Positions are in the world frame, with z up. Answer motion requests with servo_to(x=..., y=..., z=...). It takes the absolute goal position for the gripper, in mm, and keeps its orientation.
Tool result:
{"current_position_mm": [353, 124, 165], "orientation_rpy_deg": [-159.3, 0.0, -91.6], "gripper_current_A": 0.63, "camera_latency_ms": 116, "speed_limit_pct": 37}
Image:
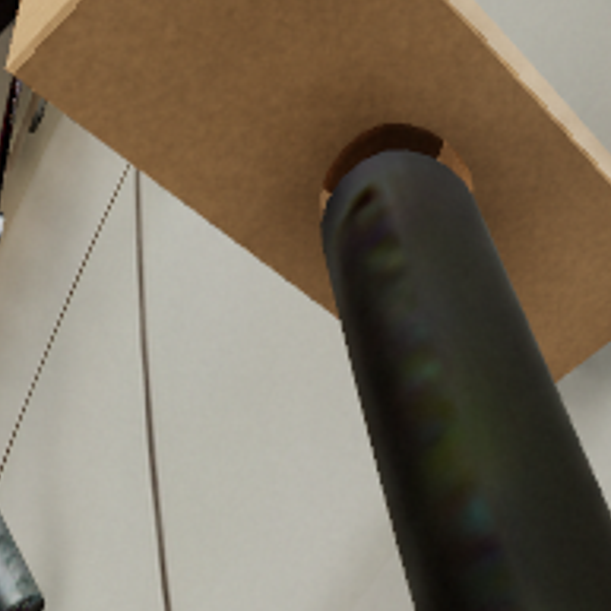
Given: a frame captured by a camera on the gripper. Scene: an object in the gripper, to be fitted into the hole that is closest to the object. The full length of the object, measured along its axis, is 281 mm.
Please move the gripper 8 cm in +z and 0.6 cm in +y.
servo_to(x=353, y=130, z=245)
